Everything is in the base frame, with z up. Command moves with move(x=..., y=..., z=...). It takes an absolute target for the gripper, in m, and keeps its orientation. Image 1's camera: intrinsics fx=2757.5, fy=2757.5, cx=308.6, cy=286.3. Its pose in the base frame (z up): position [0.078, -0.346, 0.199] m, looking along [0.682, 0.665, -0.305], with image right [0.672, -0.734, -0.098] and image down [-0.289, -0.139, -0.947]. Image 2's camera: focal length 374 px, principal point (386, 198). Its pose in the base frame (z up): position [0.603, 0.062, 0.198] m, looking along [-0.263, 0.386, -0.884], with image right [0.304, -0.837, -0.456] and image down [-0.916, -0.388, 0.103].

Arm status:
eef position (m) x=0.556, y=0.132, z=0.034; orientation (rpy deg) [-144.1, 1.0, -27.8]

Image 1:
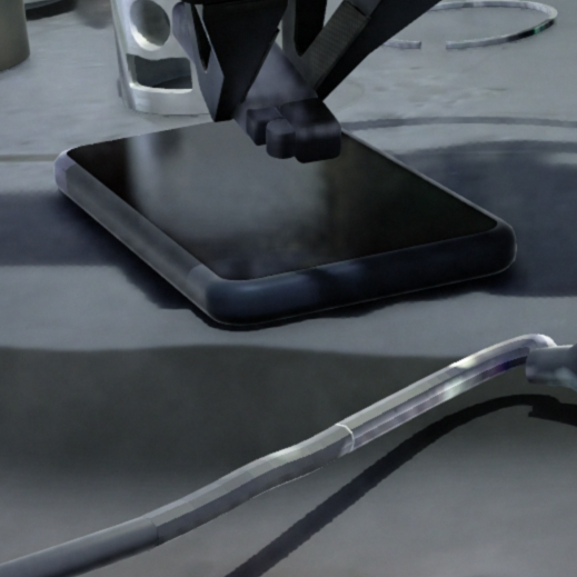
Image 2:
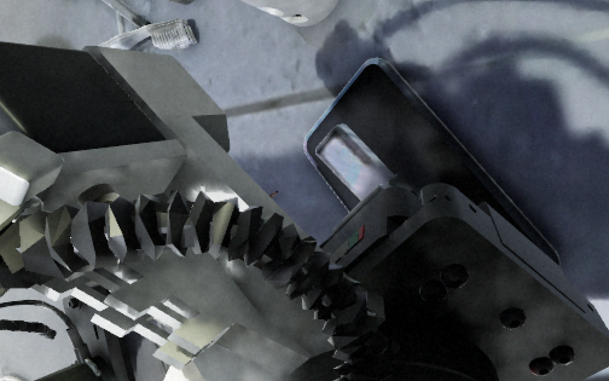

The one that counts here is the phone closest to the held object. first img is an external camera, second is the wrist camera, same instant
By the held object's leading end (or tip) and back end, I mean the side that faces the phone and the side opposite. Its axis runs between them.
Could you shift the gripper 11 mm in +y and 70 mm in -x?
move(x=0.486, y=0.143, z=0.034)
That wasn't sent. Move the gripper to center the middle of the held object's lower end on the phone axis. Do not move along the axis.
move(x=0.552, y=0.127, z=0.034)
